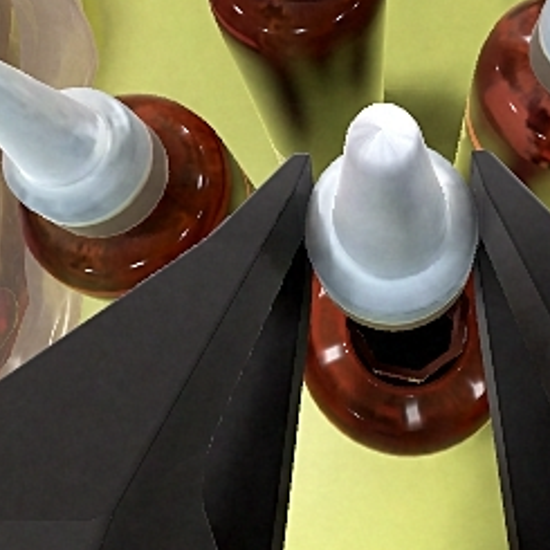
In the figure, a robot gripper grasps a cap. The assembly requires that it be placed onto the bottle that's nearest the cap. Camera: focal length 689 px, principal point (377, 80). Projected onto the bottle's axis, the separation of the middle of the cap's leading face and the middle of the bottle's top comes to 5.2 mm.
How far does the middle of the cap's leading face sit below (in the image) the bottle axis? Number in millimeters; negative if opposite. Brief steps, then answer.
Bottom at (393, 248), bottle at (408, 312)
Gap along the axis ≈ 5.2 mm
Pushed straight on, it lands at (393, 254)
Its miss has a component of 57.8 px toward the top of the picture
Scale that way ≈ 5.67 px/mm
Offset = 57.8 / 5.67 = 10.2 mm
=> -10.2
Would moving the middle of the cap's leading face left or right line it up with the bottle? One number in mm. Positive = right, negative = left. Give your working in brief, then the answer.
Bottom at (393, 248), bottle at (408, 312)
Gap along the axis ≈ 5.2 mm
Pushed straight on, it lands at (393, 254)
Its miss has a component of 13.7 px left
Scale that way ≈ 5.5 px/mm
Offset = 13.7 / 5.5 = 2.5 mm
=> 2.5
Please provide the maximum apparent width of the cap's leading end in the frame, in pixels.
159
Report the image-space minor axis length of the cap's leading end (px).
156
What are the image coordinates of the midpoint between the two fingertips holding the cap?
(391, 180)
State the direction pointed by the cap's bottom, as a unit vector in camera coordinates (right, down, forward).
[0.03, 0.42, 0.91]
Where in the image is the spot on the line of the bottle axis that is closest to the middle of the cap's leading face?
(408, 308)
